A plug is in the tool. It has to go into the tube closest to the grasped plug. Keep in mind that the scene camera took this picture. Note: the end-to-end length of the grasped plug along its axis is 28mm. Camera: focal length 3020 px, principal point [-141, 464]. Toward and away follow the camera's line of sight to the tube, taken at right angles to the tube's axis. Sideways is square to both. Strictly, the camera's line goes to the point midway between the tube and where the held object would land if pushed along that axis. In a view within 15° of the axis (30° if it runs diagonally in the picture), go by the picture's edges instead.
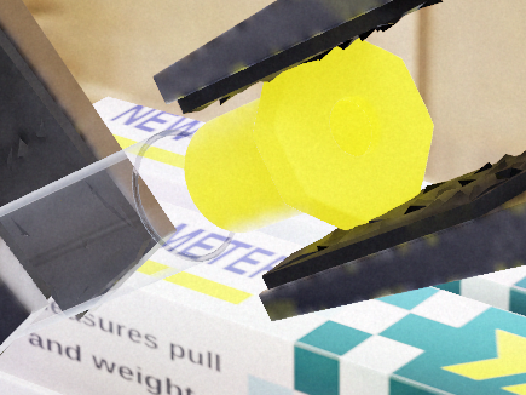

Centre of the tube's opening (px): [188, 194]
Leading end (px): [232, 175]
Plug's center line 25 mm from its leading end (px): [340, 132]
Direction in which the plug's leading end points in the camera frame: [-0.44, 0.14, 0.89]
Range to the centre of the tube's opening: 41.9 cm
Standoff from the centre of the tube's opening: 9.3 mm
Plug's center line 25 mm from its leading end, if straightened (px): [360, 119]
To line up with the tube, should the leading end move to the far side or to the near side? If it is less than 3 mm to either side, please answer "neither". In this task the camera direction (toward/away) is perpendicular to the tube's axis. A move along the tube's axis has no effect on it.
neither
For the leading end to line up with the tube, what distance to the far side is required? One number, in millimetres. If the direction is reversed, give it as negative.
0.0
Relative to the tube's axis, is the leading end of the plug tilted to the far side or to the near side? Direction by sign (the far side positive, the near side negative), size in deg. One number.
9
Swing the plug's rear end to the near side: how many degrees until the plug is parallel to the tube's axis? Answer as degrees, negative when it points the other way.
-9
